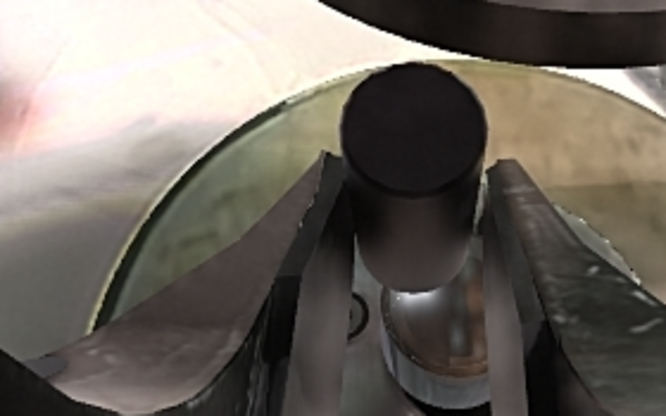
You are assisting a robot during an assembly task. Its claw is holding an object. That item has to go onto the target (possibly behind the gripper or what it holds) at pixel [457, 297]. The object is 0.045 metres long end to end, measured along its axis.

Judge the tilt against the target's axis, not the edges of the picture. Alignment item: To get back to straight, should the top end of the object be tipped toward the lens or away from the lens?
The top end should be tipped 9° away from the lens.
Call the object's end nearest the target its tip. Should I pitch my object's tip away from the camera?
No.
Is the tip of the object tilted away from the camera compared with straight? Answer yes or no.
yes
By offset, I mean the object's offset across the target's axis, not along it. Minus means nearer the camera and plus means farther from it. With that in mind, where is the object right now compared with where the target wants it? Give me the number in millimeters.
+7.4 mm
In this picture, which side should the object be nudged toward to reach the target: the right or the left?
It should be nudged toward the right.
